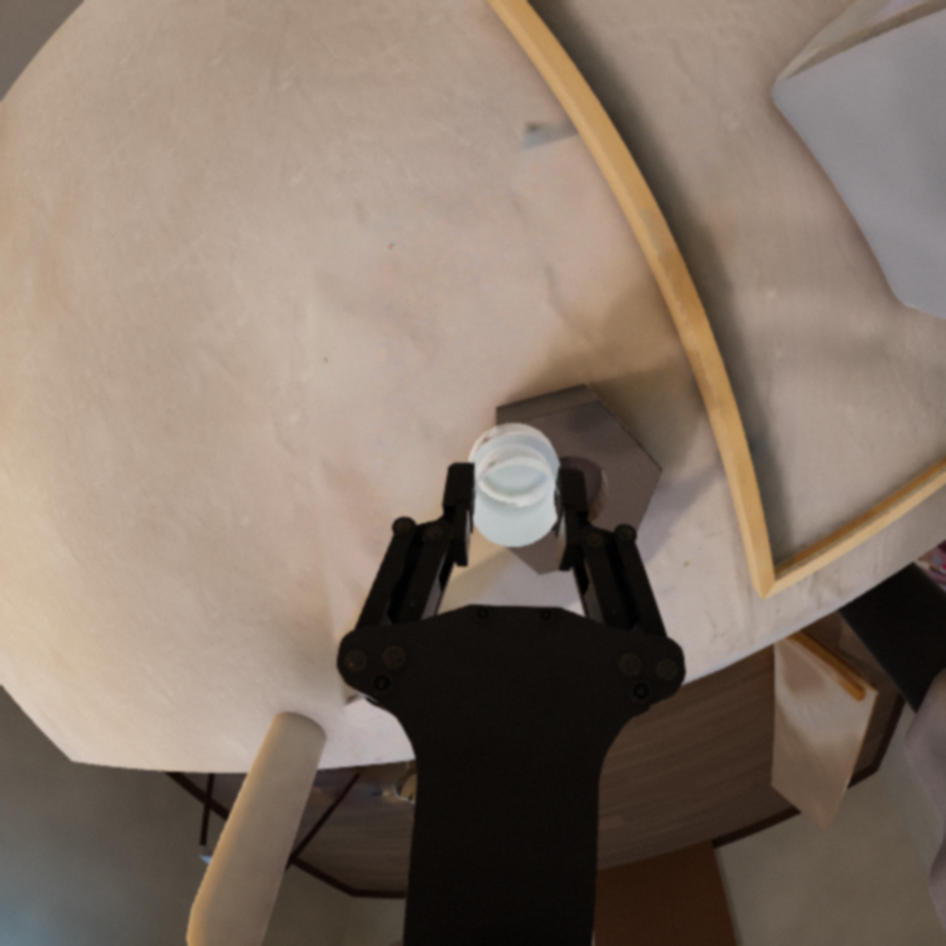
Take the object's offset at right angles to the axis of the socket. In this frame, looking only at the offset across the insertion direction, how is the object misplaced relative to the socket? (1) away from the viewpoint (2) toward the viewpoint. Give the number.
2
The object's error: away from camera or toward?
Toward the camera.
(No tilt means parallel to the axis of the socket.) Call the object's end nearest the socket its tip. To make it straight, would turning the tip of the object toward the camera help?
Yes
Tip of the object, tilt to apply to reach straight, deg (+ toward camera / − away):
3.1°
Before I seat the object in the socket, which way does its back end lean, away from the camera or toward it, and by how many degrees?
Toward the camera, by 3.1 degrees.
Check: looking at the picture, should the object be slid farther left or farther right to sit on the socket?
Farther right
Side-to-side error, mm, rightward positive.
-22.4 mm
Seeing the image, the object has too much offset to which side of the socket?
The left
